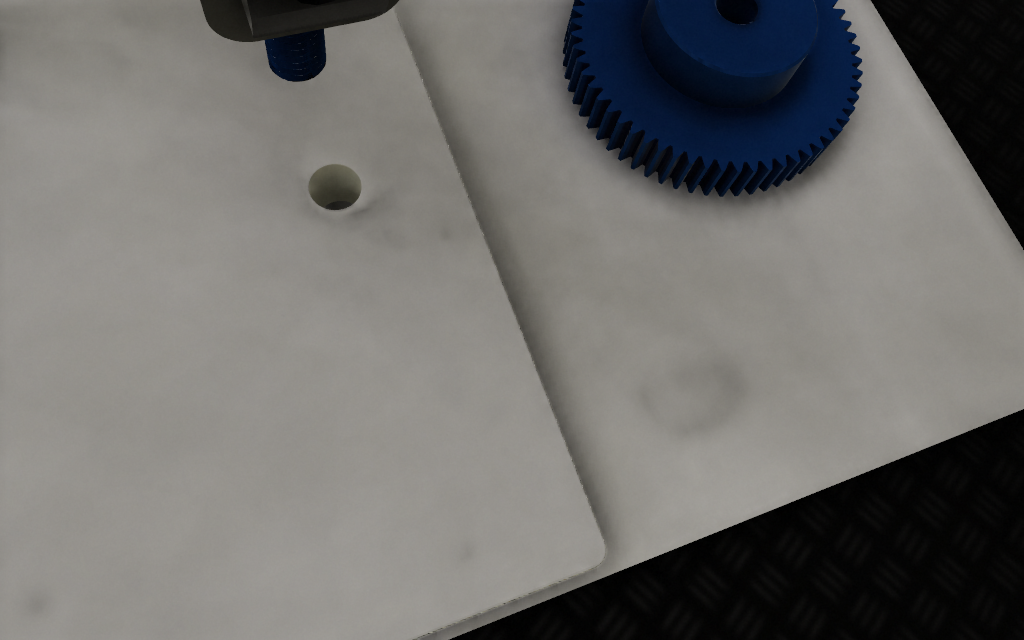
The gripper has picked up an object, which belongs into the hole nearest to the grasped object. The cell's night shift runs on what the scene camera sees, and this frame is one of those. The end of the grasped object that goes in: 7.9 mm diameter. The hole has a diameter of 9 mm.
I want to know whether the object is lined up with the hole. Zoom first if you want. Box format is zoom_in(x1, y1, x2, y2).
zoom_in(220, 0, 470, 250)
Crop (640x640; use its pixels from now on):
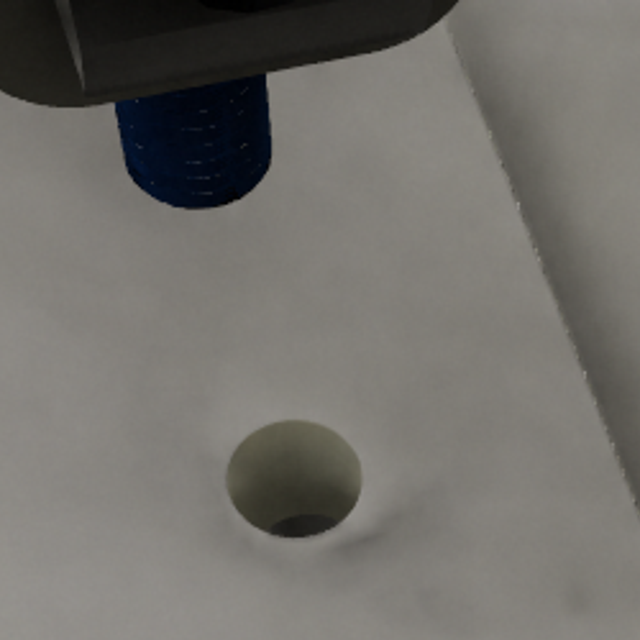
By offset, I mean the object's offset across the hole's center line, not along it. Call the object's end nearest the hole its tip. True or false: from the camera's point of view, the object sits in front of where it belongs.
False
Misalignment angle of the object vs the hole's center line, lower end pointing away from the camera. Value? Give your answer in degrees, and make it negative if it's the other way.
-1
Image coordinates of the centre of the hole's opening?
(295, 477)
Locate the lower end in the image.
(198, 152)
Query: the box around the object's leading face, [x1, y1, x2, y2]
[124, 94, 272, 211]
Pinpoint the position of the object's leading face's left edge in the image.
(123, 158)
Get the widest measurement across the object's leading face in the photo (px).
149
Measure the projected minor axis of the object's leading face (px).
117
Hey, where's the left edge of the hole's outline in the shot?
(228, 486)
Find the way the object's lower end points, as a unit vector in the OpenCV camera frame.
[-0.15, 0.37, 0.92]
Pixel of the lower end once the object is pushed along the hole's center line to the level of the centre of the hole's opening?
(257, 451)
